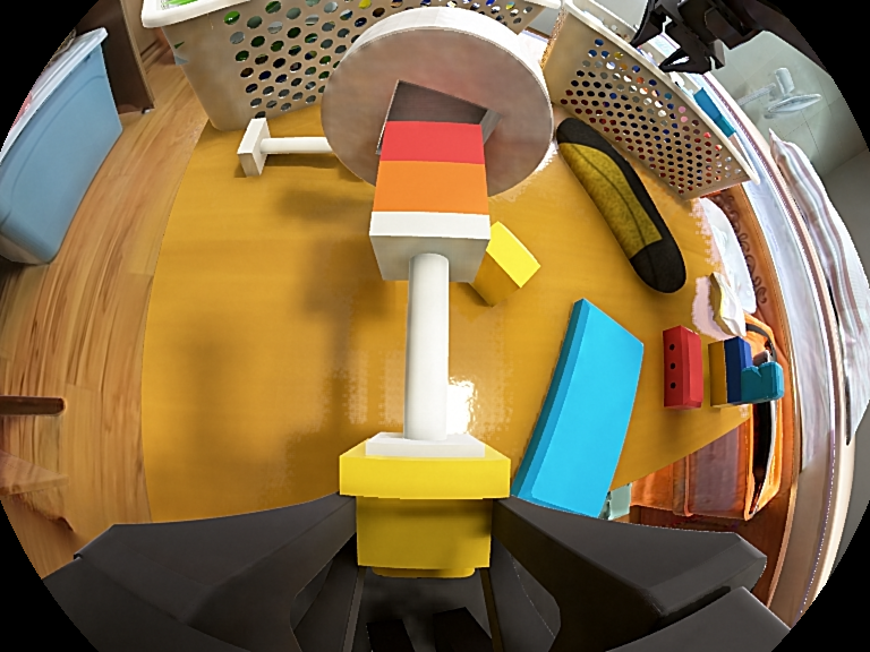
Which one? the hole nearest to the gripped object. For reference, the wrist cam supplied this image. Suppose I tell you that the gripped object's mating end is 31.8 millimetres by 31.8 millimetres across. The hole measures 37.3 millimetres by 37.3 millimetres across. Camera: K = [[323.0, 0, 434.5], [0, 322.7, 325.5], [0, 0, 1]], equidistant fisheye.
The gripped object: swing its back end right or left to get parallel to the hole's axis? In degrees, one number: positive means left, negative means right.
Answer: +5

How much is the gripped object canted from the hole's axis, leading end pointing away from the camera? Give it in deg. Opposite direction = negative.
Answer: -3

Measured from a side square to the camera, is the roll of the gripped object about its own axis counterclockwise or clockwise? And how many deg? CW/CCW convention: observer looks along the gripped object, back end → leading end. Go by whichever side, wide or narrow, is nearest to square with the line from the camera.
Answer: 0°

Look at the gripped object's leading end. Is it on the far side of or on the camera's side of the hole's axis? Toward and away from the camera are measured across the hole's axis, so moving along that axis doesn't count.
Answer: Far side

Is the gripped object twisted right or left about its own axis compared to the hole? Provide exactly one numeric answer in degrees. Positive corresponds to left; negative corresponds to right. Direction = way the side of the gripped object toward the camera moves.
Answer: +16

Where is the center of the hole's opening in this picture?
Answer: (434, 133)

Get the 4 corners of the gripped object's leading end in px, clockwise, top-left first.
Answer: (386, 121), (480, 125), (469, 181), (392, 178)

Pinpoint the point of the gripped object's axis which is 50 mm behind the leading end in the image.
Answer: (428, 273)

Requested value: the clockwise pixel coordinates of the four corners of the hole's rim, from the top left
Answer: (397, 79), (503, 114), (462, 177), (375, 153)

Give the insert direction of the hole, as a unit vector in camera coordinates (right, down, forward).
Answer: [0.10, -0.95, 0.29]

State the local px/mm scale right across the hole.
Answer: 2.7

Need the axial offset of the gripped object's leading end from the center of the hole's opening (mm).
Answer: 4.3 mm

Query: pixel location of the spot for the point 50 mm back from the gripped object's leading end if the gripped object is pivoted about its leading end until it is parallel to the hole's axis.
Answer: (414, 269)

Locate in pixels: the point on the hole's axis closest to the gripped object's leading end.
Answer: (433, 140)

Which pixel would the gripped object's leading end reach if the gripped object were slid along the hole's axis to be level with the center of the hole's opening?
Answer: (433, 146)

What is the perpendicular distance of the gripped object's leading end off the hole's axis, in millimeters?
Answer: 6.5 mm
